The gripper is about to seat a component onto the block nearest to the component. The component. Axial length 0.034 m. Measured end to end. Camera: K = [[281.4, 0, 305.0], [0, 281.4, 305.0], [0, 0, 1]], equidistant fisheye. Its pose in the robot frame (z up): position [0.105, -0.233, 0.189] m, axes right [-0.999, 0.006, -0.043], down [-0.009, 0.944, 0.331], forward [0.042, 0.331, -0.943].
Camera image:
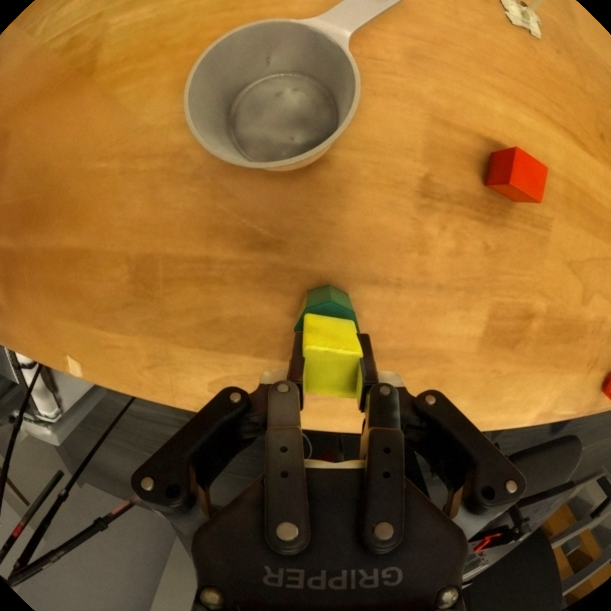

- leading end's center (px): (328, 338)
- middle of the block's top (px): (327, 333)
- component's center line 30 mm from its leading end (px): (331, 370)
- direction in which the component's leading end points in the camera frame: [0.03, -0.41, 0.91]
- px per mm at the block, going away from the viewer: 1.5
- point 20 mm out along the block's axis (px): (328, 349)
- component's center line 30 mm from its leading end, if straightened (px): (330, 365)
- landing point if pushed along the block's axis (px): (328, 336)
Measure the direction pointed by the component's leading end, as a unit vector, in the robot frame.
[0.01, -0.09, -1.00]
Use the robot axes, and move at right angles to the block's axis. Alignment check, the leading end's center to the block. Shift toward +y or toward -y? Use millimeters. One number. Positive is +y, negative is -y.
-1.9
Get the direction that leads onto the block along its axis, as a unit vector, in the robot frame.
[0.00, 0.00, -1.00]
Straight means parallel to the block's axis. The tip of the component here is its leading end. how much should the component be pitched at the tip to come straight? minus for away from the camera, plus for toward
-5°
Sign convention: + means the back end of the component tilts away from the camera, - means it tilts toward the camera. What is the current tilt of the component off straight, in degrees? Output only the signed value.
+5
